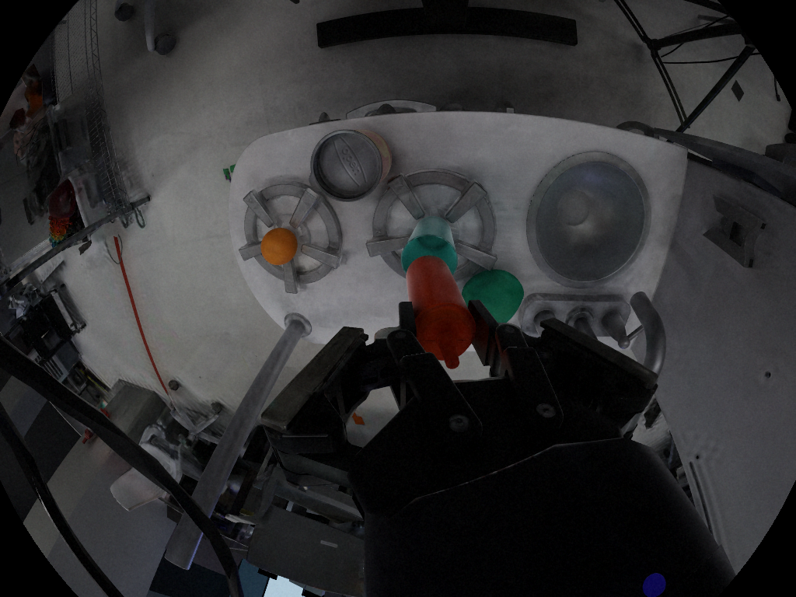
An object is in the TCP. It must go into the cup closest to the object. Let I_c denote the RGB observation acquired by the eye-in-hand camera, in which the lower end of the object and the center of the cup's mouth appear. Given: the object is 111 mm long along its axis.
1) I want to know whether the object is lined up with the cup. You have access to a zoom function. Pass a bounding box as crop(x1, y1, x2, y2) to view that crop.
crop(250, 140, 520, 410)
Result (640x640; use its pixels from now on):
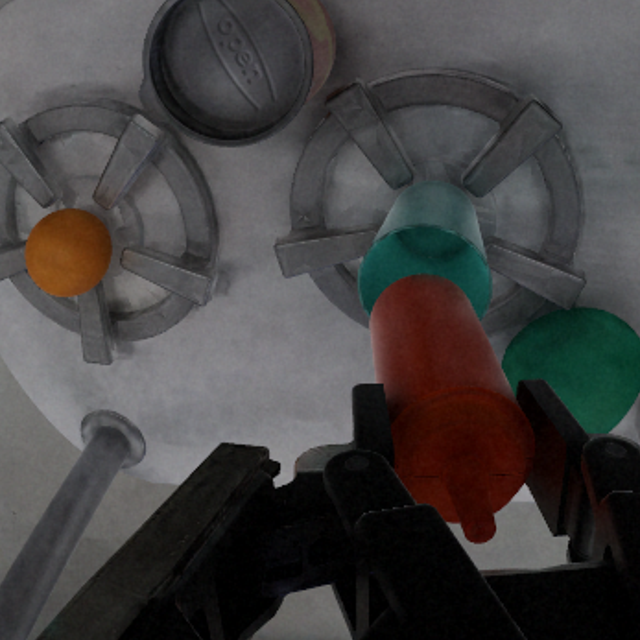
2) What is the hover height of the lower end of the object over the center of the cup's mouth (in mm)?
22.6
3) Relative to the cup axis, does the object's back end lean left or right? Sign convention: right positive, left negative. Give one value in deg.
8.5
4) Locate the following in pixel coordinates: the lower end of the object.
[422, 323]
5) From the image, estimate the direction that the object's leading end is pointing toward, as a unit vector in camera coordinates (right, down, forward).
[-0.01, -0.42, 0.91]
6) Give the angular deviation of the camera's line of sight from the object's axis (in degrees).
21.6
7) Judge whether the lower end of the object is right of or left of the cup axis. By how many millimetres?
0.8 mm right
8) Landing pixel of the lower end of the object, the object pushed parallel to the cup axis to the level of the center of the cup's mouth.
[426, 292]
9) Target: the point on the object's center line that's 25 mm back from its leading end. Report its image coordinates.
[430, 352]
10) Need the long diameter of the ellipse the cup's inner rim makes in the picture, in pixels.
129
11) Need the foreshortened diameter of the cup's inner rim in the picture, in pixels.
114
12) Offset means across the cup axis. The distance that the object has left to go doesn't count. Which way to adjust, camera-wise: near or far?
Near.
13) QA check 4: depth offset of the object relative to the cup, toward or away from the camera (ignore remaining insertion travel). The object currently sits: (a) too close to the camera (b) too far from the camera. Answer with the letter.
b
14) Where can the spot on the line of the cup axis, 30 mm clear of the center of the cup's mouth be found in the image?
[418, 329]
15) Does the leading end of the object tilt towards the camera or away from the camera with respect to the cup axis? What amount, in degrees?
9.5 degrees away
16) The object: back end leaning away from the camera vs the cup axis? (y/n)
No
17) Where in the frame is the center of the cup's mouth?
[424, 287]
